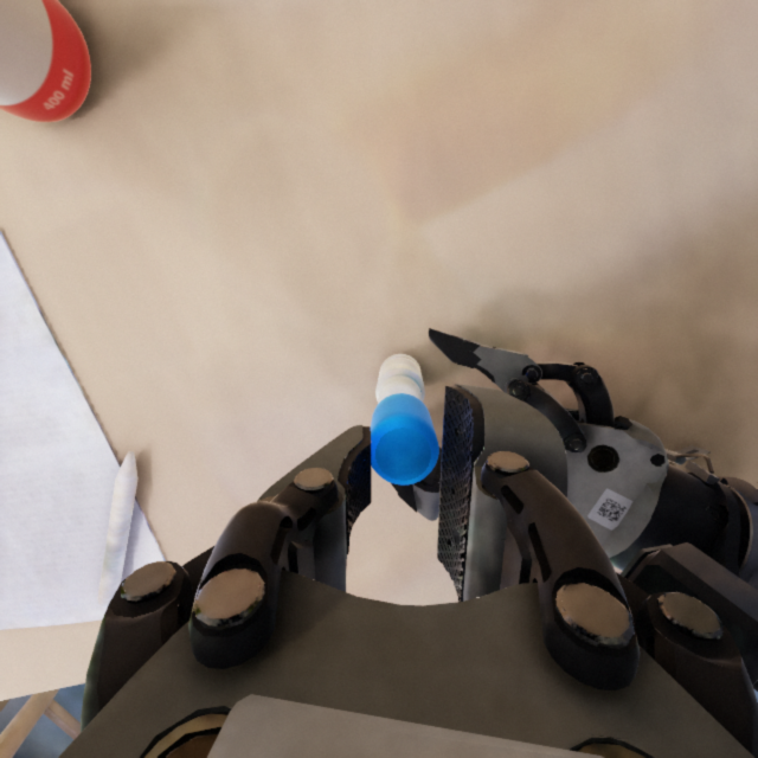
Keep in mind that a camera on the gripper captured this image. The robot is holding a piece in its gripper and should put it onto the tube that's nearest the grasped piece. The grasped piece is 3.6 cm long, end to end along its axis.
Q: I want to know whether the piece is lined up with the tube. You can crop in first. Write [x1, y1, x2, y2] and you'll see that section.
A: [320, 350, 480, 510]
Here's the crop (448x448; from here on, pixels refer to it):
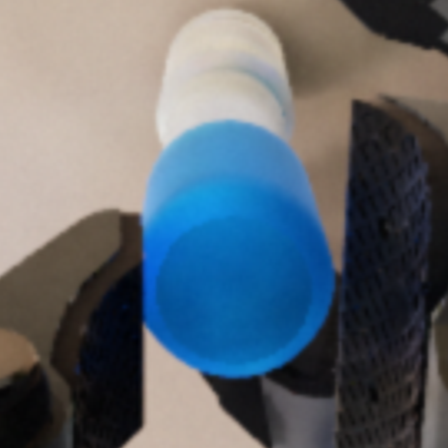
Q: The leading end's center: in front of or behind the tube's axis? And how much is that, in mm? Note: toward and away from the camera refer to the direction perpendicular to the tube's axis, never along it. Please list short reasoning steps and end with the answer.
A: Leading end at (227, 199), tube at (225, 148)
Gap along the axis ≈ 25.4 mm
Pushed straight on, it lands at (227, 145)
Its miss has a component of 3.1 px toward the viewer
Scale that way ≈ 5.5 px/mm
Offset = 3.1 / 5.5 = 0.6 mm
Answer: 0.6 mm in front
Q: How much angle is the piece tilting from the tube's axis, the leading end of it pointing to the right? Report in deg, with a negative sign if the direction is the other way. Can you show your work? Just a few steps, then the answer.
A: Leading end at (227, 199)
30 mm back along its center line: (232, 272)
If it were straight, that would be at (228, 288)
The difference has a component of 4.2 px to the right
At about 8.2 px/mm, that's 4.2 / 8.2 = 0.5 mm
Its back end leans asin(0.5 / 30) = 1° that way, so its leading end points to the left
Answer: -1
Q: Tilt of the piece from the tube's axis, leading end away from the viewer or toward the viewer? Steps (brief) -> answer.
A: Leading end at (227, 199)
30 mm back along its center line: (232, 272)
If it were straight, that would be at (228, 288)
The difference has a component of 16.0 px toward the viewer
At about 7.52 px/mm, that's 16.0 / 7.52 = 2.1 mm
Its back end leans asin(2.1 / 30) = 4° that way, so its leading end points away from the viewer
Answer: away
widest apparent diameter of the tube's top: 127 px
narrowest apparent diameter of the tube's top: 119 px
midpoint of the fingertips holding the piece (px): (240, 253)
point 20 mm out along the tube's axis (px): (225, 189)
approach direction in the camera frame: [0.05, -0.26, 0.97]
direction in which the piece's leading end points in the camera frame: [0.04, -0.19, 0.98]
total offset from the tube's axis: 0.6 mm
